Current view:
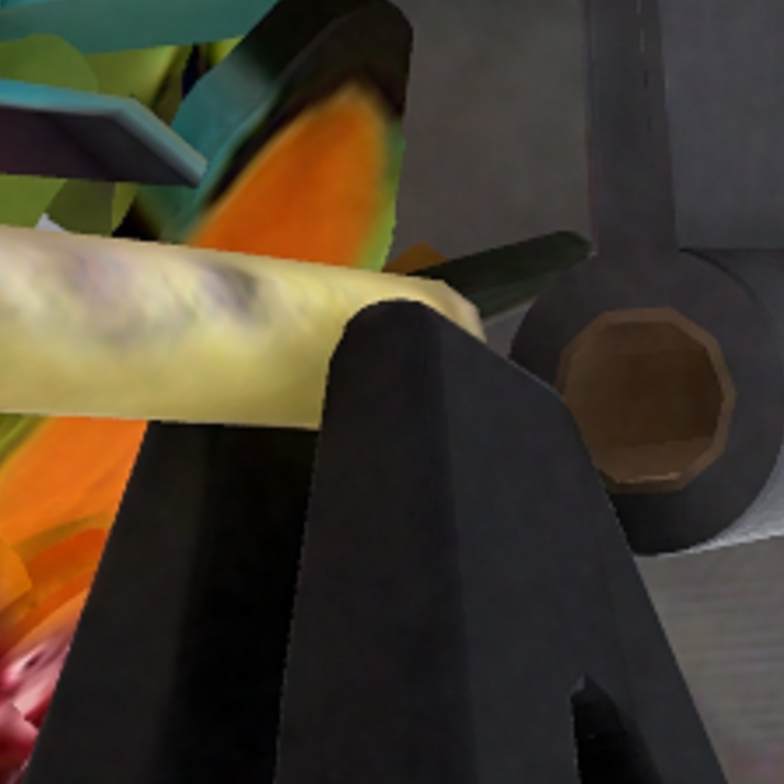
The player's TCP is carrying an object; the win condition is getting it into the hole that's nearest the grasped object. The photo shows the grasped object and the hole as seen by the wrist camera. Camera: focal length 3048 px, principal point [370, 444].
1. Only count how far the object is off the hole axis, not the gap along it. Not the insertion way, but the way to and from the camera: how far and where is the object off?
2.6 mm too far from the camera
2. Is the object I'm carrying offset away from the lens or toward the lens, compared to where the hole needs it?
It's offset away from the lens.
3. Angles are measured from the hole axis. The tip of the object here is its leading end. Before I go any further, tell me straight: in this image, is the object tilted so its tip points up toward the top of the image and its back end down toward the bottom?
No
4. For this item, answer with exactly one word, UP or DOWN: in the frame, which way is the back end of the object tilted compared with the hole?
UP
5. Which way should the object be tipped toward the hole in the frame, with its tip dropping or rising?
rising
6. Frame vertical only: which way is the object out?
Toward the top
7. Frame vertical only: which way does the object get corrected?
Toward the bottom
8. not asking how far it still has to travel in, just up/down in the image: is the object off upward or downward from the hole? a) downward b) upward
b
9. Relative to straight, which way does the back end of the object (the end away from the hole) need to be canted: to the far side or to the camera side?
Camera side
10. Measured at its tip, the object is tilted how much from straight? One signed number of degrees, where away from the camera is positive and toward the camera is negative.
-7°
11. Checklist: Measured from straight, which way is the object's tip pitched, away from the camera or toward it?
The tip is pitched 7° toward the camera.
